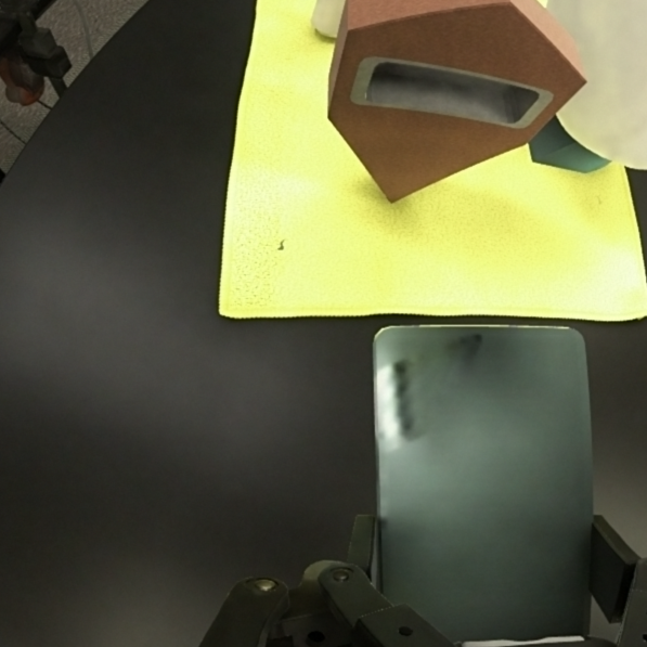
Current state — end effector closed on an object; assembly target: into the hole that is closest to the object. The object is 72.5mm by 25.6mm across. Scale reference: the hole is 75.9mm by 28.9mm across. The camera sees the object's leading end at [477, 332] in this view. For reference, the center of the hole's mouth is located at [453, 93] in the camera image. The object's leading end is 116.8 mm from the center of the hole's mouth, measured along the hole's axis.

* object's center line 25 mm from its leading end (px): [481, 403]
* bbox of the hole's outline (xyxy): [363, 60, 543, 125]
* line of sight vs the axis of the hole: 50°
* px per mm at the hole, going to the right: 2.2
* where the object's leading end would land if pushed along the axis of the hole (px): [451, 76]
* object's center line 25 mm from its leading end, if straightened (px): [481, 403]

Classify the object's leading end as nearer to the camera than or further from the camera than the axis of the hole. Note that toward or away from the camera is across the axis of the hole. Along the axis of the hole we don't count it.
nearer

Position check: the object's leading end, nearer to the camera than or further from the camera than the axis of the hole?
nearer

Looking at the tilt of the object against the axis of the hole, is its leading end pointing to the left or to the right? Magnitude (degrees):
0°

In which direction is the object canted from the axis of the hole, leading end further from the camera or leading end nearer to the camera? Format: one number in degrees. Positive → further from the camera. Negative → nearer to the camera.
+4

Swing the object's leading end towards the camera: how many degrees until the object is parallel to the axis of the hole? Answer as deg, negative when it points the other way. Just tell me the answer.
+4

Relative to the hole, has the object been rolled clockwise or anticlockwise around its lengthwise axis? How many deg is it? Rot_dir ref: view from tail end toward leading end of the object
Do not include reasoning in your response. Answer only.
14° anticlockwise
